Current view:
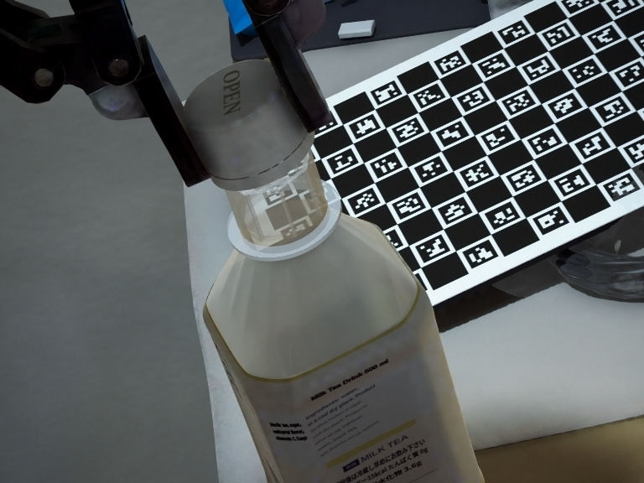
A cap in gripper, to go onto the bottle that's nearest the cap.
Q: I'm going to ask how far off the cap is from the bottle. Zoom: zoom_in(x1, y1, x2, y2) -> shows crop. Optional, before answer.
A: zoom_in(180, 60, 350, 230)
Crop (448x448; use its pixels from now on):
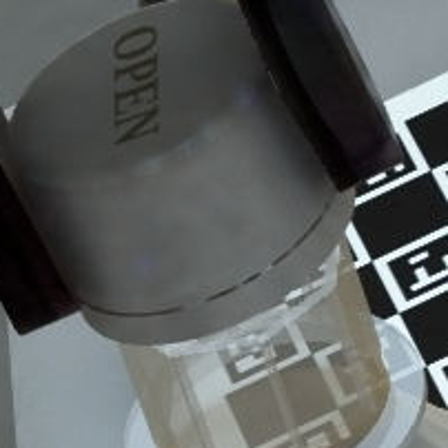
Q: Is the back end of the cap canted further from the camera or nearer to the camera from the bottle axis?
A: Further
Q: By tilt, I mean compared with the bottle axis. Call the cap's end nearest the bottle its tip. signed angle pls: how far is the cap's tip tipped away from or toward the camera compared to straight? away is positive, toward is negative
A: -6°
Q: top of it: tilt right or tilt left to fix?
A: right
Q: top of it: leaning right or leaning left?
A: left
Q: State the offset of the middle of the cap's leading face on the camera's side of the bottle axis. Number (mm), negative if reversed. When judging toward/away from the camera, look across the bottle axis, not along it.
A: -0.3
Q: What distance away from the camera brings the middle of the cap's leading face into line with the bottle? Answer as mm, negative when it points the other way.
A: -0.3
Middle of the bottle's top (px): x=225, y=273
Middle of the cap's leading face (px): x=216, y=245
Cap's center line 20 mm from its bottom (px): x=139, y=94
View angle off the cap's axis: 58°
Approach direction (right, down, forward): [0.24, 0.72, 0.65]
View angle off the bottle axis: 52°
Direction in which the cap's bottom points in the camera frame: [0.37, 0.74, 0.56]
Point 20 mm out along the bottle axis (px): x=174, y=125
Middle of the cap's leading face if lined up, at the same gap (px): x=216, y=247
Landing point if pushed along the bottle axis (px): x=225, y=271
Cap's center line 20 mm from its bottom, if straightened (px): x=165, y=96
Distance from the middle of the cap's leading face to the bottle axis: 0.3 mm
